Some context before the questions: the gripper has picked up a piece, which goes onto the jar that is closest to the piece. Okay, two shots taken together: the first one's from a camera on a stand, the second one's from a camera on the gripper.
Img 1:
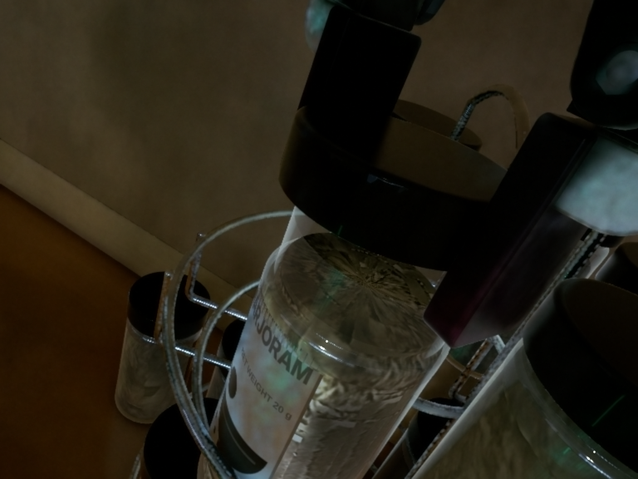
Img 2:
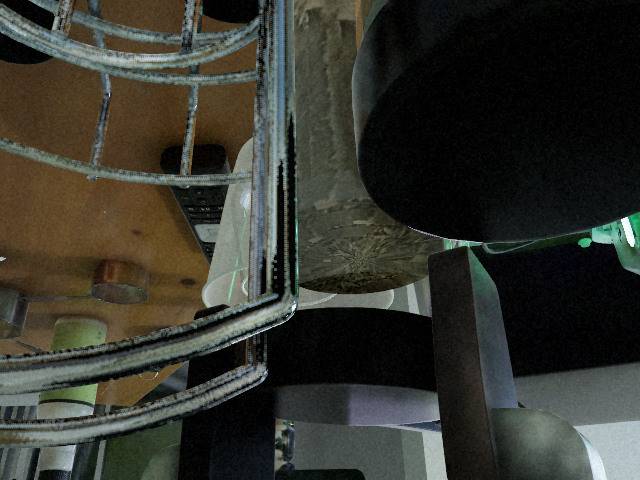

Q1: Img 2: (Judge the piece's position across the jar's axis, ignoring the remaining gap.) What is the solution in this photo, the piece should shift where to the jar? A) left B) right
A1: B

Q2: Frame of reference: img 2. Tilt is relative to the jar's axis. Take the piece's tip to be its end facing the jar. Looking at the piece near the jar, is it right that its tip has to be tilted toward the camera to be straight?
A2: No

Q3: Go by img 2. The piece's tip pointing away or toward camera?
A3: toward

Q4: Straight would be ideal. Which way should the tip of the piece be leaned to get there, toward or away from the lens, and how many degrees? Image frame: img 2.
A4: Away from the lens, 1.6°

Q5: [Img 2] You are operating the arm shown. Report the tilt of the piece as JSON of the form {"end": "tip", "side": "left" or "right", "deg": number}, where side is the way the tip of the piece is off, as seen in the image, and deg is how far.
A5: {"end": "tip", "side": "right", "deg": 3.3}

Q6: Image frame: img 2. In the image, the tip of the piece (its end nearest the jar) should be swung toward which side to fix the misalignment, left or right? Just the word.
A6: left

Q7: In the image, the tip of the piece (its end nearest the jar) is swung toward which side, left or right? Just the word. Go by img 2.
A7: right

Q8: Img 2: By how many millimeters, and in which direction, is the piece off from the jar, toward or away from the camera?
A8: 2 mm away from the camera

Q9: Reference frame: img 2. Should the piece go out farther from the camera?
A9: No
